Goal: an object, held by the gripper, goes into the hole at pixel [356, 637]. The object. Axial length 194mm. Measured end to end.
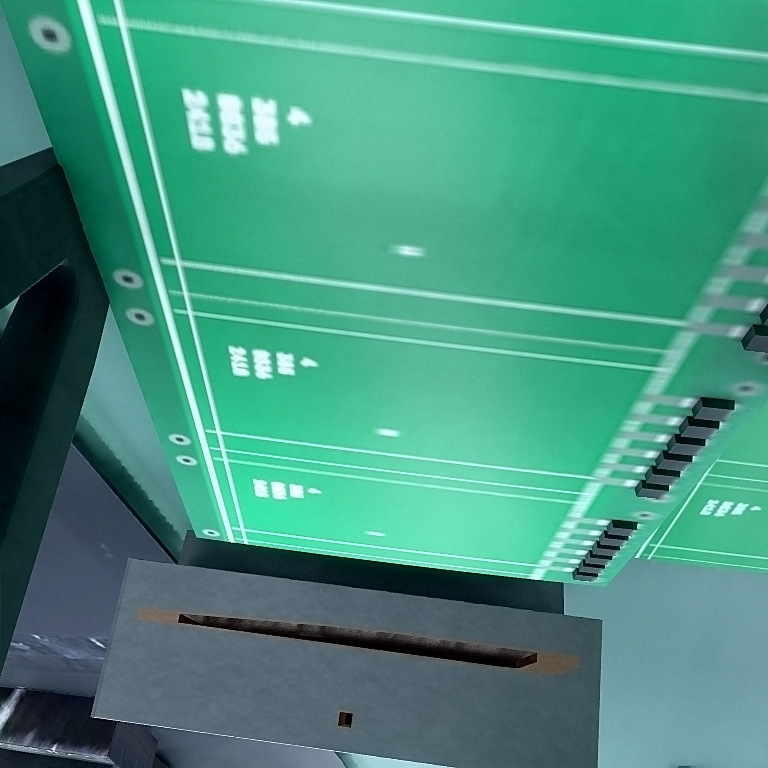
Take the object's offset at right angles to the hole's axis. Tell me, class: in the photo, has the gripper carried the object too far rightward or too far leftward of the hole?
It has carried it too far rightward.
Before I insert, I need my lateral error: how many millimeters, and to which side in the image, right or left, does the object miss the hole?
9.5 mm, right
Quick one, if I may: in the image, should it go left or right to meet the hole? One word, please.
left
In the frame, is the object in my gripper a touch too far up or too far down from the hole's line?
up
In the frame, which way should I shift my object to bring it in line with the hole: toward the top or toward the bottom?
bottom
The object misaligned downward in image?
No
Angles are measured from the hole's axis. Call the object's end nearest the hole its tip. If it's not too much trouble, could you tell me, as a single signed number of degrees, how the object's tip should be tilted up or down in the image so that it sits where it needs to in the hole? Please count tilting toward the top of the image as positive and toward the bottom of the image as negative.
+10°
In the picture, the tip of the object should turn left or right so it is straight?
right
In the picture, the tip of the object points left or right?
left
